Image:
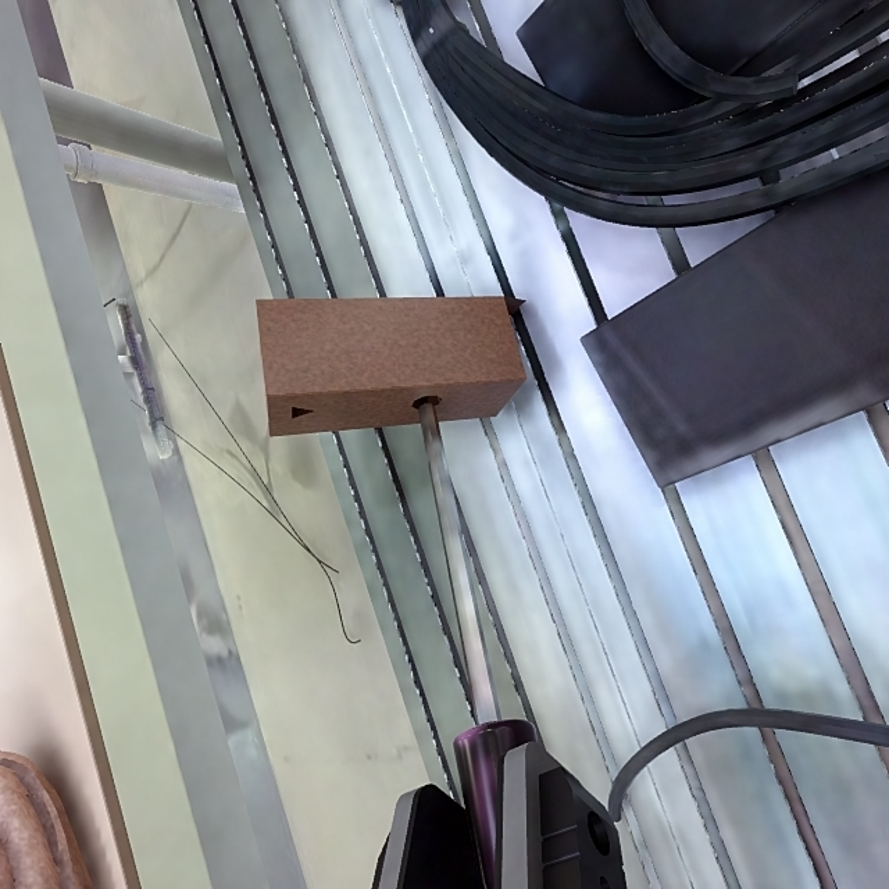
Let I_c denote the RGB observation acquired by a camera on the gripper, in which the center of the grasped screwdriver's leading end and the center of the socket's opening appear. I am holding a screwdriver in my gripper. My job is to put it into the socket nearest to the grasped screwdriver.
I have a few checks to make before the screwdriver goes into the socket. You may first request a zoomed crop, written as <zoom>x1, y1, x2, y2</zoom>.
<zoom>330, 380, 470, 520</zoom>
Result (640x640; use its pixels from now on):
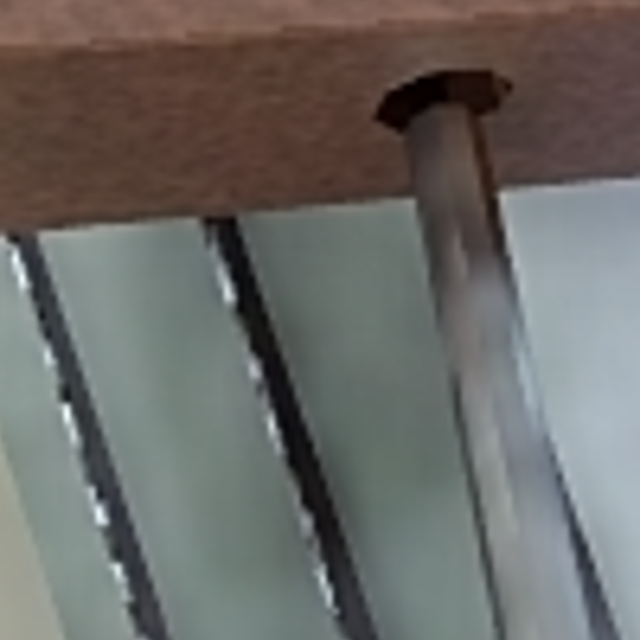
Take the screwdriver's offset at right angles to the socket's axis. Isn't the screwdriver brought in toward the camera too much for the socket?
No
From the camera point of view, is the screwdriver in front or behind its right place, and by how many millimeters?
Behind, 2 mm
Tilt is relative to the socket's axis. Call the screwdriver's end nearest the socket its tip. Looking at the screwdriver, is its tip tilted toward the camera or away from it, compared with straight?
away
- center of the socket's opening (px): (443, 100)
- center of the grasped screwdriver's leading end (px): (442, 131)
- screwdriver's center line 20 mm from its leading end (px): (485, 339)
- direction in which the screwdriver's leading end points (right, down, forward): [-0.17, -0.77, 0.62]
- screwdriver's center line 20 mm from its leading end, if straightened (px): (497, 381)
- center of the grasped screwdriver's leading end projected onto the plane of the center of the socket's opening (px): (439, 115)
